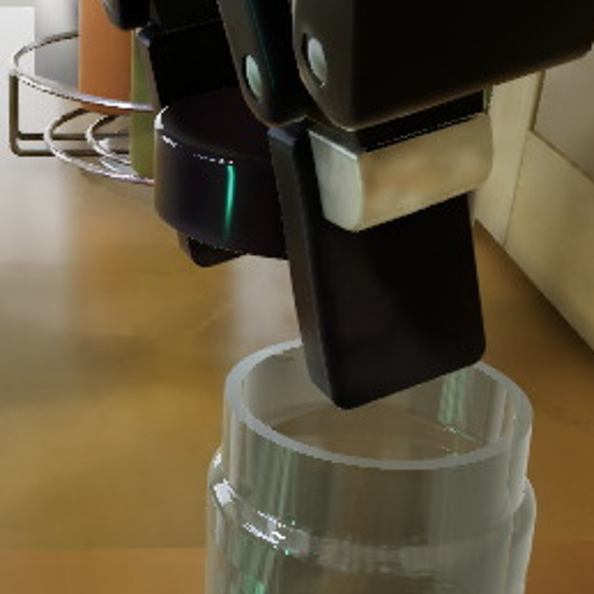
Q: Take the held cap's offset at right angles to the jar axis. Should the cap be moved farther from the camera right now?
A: No
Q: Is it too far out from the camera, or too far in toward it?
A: Too far out from the camera, 22 mm.
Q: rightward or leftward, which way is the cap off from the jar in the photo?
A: leftward
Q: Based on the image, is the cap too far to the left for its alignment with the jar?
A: Yes
